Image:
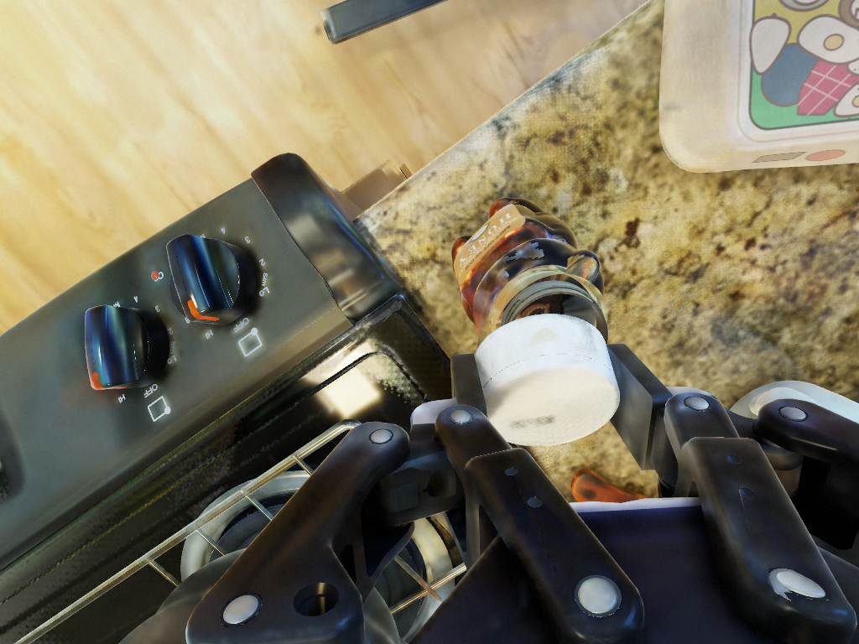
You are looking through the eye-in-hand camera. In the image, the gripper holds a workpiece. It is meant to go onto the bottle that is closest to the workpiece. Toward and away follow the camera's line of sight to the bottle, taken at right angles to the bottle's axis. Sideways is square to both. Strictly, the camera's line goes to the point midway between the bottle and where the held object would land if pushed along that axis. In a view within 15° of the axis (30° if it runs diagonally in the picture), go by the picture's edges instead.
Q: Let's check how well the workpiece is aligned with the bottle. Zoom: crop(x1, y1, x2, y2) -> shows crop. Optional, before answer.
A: crop(420, 230, 680, 490)
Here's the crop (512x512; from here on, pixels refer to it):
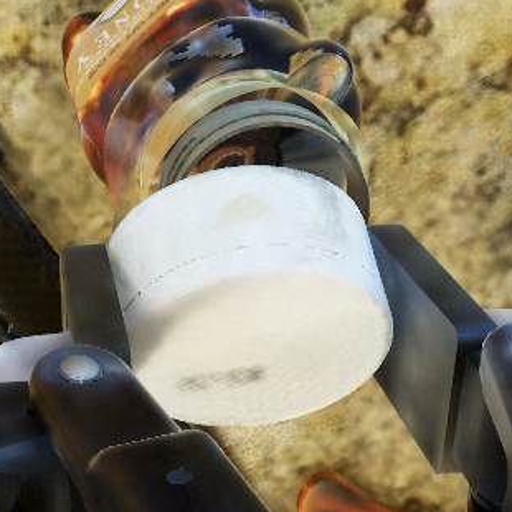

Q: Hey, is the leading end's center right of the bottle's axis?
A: no

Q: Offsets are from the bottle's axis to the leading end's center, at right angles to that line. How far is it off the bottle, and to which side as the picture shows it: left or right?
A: 8.1 mm to the left

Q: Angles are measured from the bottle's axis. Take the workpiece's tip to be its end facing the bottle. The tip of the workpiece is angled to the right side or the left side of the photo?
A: It is angled to the right side.

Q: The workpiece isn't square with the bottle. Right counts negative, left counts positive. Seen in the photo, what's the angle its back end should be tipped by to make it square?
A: -11°

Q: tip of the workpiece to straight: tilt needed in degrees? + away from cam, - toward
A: +24°

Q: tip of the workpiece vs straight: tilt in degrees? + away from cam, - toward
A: -24°
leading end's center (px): (233, 256)
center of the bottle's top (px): (269, 216)
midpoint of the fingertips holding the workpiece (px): (230, 282)
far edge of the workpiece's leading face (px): (281, 322)
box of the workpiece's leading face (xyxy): [103, 164, 365, 334]
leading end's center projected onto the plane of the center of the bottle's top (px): (221, 232)
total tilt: 26°
